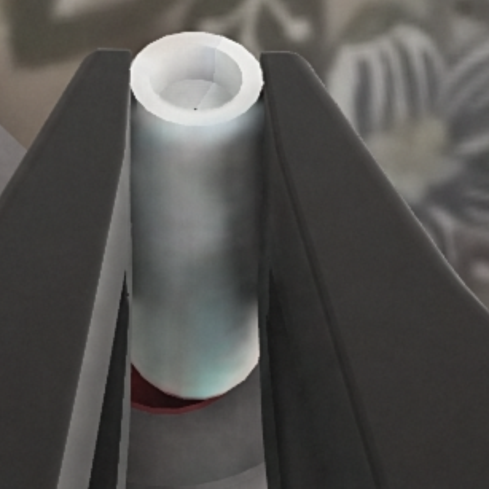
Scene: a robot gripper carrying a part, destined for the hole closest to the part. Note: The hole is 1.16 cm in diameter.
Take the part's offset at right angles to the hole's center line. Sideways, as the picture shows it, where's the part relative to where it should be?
Too far right
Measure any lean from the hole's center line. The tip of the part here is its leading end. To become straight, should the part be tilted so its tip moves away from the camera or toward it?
It should be tilted so its tip moves toward the camera.
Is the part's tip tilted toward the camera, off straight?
No.
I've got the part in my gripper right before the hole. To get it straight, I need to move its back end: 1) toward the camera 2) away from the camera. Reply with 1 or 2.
2
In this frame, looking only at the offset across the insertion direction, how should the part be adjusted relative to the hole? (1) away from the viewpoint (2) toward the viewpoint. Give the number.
1
